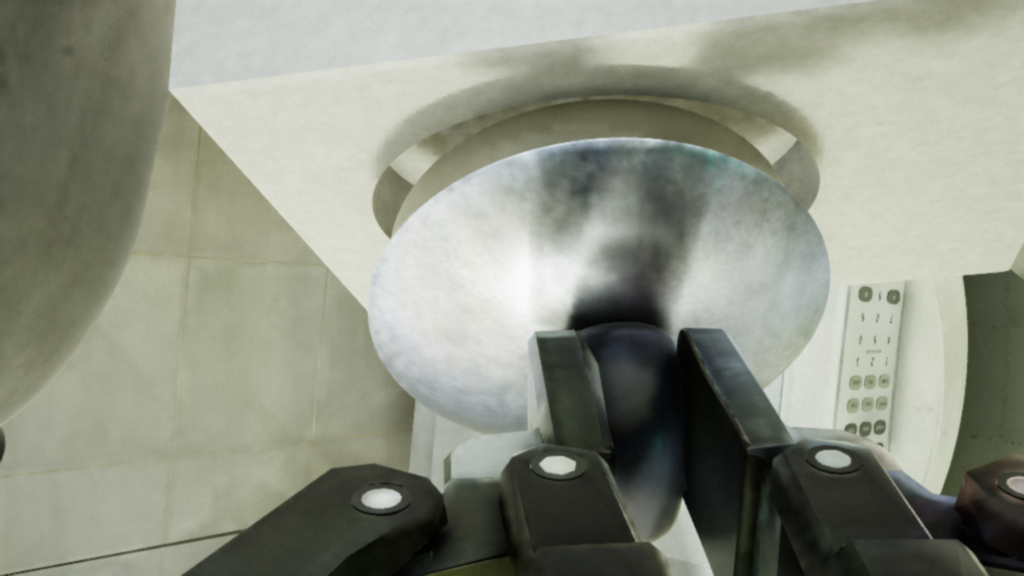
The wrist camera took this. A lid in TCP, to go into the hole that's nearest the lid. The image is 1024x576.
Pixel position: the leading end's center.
[591, 256]
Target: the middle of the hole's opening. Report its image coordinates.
[593, 207]
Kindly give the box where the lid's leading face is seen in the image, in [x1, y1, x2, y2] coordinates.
[389, 98, 792, 379]
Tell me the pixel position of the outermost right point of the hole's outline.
[817, 194]
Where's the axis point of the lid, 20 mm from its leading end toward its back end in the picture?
[603, 348]
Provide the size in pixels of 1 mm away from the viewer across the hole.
2.3
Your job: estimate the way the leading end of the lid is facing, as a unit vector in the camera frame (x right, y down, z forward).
[-0.05, -0.74, 0.67]
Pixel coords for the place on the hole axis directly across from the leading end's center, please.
[597, 276]
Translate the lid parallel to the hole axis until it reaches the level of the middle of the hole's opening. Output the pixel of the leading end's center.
[587, 185]
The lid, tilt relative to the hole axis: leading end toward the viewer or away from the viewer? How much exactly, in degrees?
20.9° away
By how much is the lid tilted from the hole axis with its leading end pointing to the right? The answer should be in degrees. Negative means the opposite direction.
-3.2
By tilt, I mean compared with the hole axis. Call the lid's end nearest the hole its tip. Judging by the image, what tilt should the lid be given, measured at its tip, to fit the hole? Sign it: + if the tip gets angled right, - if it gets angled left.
3.2°
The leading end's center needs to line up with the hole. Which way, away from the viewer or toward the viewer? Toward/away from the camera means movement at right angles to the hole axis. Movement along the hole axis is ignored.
away
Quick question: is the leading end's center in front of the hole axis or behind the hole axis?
in front
